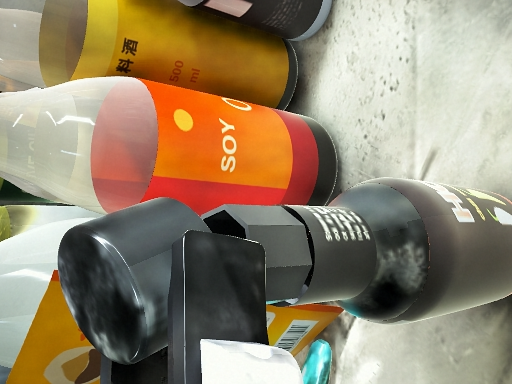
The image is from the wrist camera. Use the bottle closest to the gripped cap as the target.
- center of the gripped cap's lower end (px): [180, 260]
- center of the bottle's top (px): [219, 257]
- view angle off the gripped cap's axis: 55°
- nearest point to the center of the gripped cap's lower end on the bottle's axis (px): [181, 259]
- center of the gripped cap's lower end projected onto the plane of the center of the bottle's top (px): [219, 258]
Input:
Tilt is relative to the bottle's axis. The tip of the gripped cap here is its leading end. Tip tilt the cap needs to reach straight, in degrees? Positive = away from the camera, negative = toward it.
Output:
-4°
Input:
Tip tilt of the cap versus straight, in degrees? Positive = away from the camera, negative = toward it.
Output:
+4°
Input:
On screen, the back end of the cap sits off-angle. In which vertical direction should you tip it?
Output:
Up
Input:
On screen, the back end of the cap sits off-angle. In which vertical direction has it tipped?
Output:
Down
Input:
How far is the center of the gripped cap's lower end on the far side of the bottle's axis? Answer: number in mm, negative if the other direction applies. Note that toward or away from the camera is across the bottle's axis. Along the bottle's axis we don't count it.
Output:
0.3
